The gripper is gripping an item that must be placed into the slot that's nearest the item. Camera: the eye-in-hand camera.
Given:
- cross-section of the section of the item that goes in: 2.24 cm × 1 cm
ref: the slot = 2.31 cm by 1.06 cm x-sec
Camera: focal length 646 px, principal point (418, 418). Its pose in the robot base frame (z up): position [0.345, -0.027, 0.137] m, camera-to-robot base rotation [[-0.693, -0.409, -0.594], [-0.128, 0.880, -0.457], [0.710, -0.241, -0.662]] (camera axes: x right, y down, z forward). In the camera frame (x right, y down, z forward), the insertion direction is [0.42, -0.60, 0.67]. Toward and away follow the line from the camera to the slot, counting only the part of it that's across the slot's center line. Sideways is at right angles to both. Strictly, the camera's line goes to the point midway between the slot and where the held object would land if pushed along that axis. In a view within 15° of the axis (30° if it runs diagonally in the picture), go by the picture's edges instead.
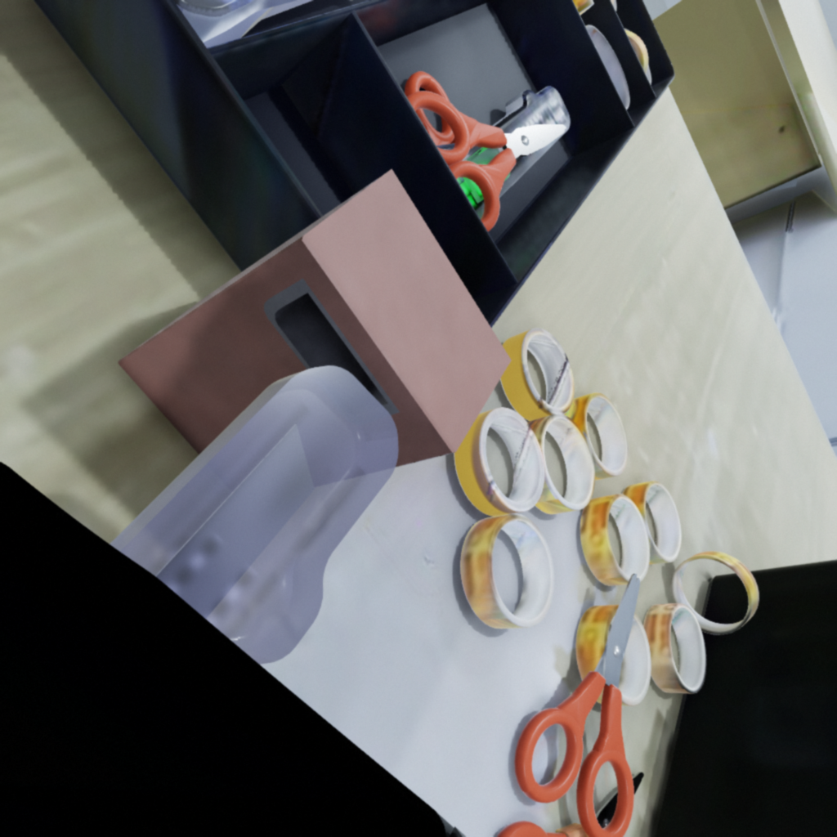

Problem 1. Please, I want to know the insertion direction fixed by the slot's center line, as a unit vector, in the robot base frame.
[-0.45, -0.89, 0.00]
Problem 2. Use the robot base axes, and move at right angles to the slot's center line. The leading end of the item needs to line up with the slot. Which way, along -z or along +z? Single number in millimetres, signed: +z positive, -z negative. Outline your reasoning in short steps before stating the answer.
Move right ≈ -8.1 mm, along [-0.86, 0.43, 0.28]
Move to the far side ≈ 4.7 mm, along [-0.25, 0.13, -0.96]
z: -8.1 × 0.28 + 4.7 × -0.96 = -6.8 mm
Answer: -6.8
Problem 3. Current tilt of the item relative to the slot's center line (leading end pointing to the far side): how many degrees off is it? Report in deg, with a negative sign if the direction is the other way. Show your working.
Leading end at (358, 400)
30 mm back along its center line: (233, 544)
If it were straight, that would be at (246, 534)
The difference has a component of 21.6 px to the far side
At about 3.31 px/mm, that's 21.6 / 3.31 = 6.5 mm
Its rear end leans asin(6.5 / 30) = 13° that way, so its leading end points to the near side
Answer: -13
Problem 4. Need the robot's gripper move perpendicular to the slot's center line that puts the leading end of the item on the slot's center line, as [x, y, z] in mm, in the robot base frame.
[5.8, -2.9, -6.8]
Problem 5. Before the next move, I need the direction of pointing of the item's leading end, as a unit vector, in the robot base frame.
[-0.39, -0.90, 0.21]
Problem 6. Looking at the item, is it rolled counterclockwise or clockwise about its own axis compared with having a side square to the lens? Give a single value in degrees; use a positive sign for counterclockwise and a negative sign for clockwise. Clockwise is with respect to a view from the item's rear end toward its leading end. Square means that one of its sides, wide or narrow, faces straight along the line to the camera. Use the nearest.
-19
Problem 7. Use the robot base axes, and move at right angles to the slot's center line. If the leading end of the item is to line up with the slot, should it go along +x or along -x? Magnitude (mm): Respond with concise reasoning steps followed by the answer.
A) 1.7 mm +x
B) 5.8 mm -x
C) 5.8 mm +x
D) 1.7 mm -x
Move right ≈ -8.1 mm, along [-0.86, 0.43, 0.28]
Move to the far side ≈ 4.7 mm, along [-0.25, 0.13, -0.96]
x: -8.1 × -0.86 + 4.7 × -0.25 = 5.8 mm
Answer: C
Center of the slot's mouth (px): (329, 359)
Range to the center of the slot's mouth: 11.3 cm
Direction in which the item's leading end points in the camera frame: [0.53, -0.68, 0.50]
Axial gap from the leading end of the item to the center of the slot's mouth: 6.6 mm
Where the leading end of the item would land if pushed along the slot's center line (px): (377, 377)
